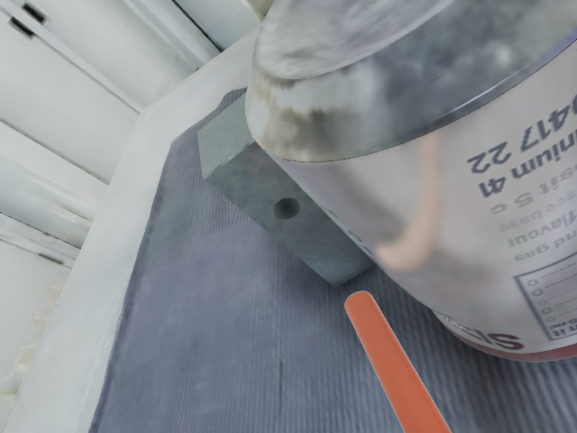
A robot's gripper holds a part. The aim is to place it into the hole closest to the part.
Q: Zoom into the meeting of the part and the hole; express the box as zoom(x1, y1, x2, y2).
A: zoom(180, 60, 480, 360)
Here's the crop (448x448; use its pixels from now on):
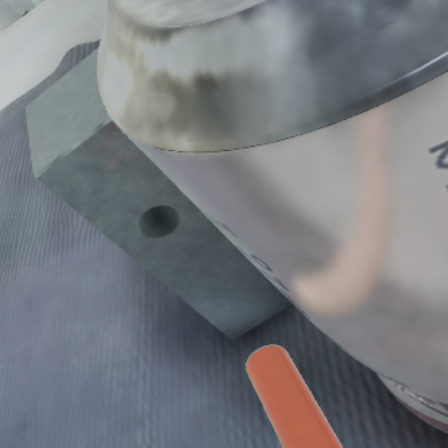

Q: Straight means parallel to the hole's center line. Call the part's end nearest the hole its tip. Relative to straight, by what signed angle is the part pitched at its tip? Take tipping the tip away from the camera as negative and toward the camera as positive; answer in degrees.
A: -9°

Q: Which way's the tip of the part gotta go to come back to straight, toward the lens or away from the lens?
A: Toward

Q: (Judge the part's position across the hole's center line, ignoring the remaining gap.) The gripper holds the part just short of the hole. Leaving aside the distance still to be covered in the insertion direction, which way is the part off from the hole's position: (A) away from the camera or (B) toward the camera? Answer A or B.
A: B

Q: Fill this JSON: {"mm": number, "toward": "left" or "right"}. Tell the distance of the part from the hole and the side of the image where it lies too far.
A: {"mm": 10, "toward": "right"}

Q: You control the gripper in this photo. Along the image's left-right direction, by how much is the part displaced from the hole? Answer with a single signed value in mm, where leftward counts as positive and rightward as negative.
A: -10 mm
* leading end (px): x=266, y=361
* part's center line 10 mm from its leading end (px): x=288, y=403
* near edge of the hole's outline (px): x=152, y=207
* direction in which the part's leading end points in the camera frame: [-0.22, -0.53, 0.82]
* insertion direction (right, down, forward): [-0.23, -0.66, 0.72]
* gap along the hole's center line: 48 mm
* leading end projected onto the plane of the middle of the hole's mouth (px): x=194, y=200
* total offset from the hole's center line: 10 mm
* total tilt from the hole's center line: 10°
